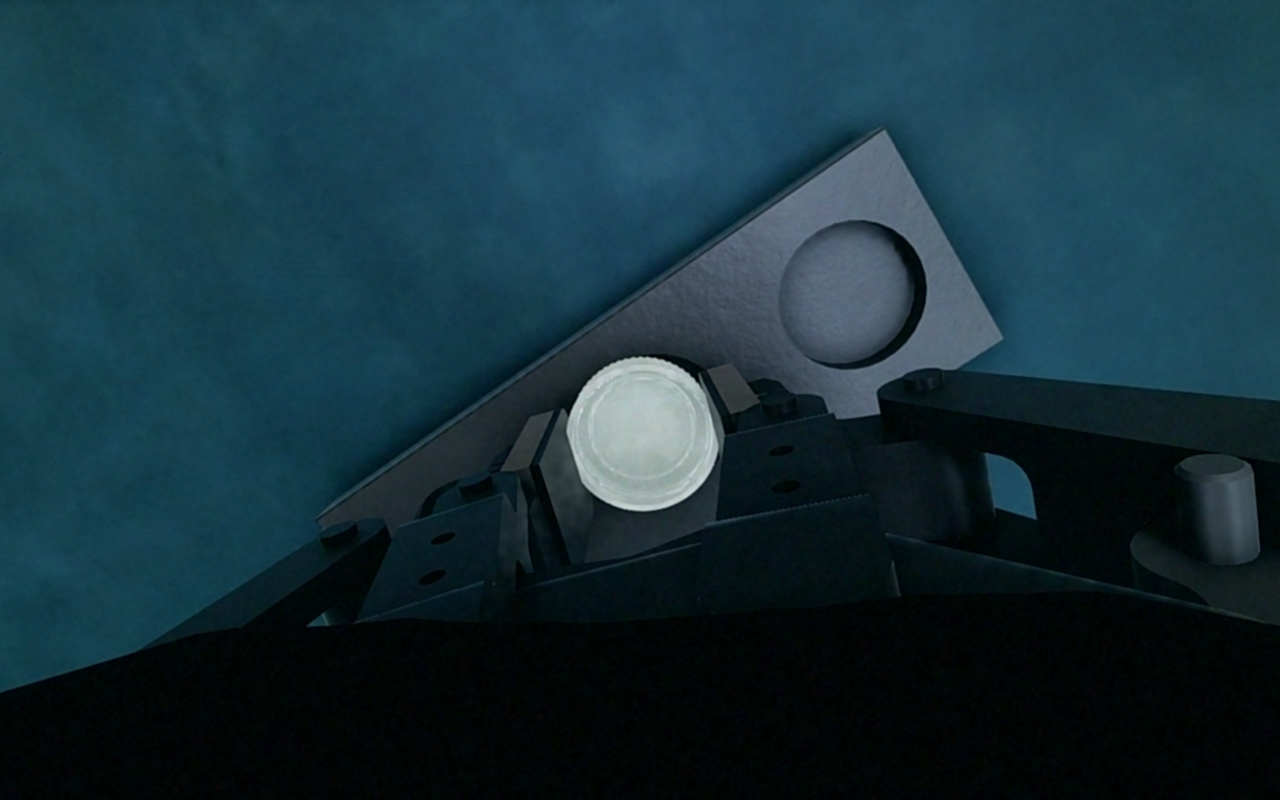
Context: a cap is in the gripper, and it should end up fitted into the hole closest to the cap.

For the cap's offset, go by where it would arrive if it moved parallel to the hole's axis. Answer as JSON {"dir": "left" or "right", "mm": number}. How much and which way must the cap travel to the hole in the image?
{"dir": "right", "mm": 3.3}
